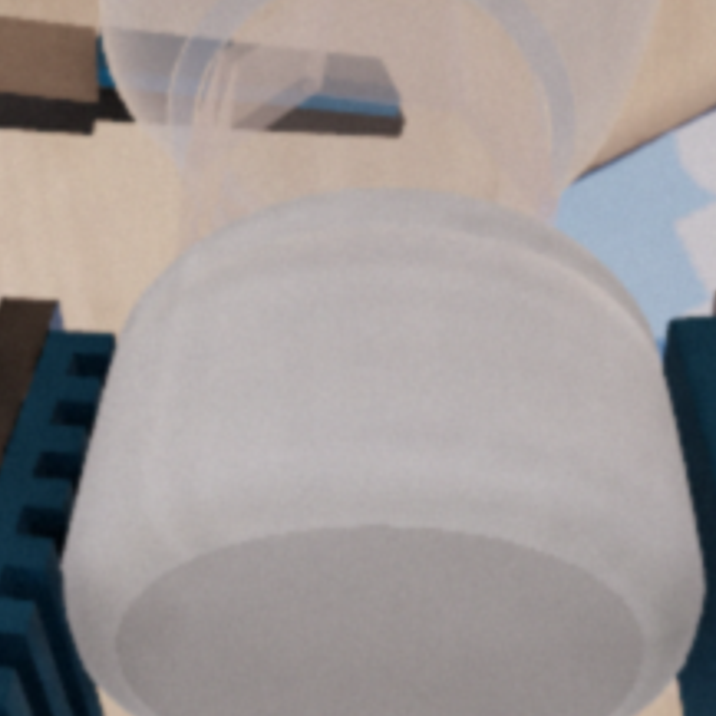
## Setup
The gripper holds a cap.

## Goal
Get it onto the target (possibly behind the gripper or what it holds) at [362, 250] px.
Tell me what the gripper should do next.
Swing the cap's back end 7 deg closer to the camera, pivoting on its leading end. Shift the cap 2.0 mm left and 1.5 mm closer to the camera. Then push it straight on.
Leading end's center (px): (386, 374)
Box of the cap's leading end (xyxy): [131, 171, 643, 525]
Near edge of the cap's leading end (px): (399, 170)
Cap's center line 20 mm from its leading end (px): (380, 647)
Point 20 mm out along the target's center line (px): (348, 441)
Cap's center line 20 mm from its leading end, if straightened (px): (376, 619)
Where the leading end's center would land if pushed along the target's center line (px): (390, 270)
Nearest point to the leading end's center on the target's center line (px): (355, 353)
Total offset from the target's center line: 2.5 mm
